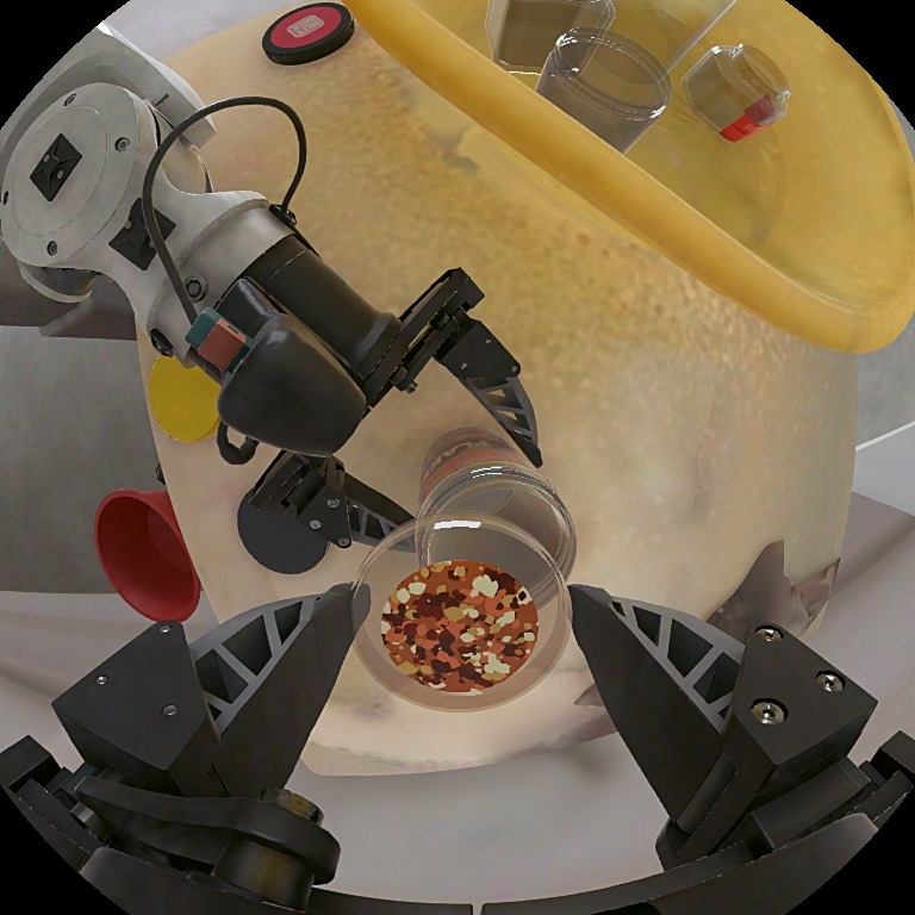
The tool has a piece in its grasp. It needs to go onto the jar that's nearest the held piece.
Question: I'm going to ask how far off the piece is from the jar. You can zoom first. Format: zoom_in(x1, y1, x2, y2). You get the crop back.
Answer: zoom_in(210, 330, 670, 790)
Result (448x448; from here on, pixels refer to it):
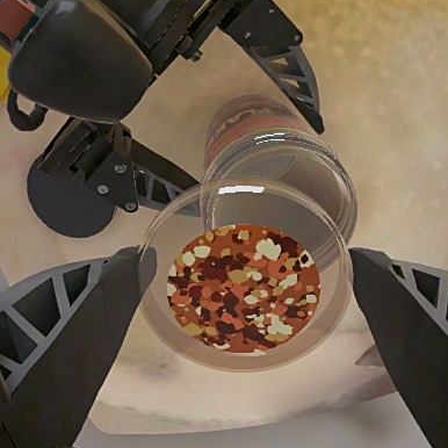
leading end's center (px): (243, 275)
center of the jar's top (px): (284, 224)
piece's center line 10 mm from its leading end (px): (243, 291)
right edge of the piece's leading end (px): (345, 250)
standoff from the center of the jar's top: 25 mm
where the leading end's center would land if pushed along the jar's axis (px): (238, 237)
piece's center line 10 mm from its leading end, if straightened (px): (245, 294)
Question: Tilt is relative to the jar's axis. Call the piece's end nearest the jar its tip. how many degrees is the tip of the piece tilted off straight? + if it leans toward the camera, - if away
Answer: -7°
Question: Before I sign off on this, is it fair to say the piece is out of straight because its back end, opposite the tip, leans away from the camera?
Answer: No
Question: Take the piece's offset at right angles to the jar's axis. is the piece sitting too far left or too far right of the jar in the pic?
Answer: too far left
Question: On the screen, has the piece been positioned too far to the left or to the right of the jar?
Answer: It has been positioned too far to the left.
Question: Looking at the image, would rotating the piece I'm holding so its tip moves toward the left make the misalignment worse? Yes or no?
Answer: No
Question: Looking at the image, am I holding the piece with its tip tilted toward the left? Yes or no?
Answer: No
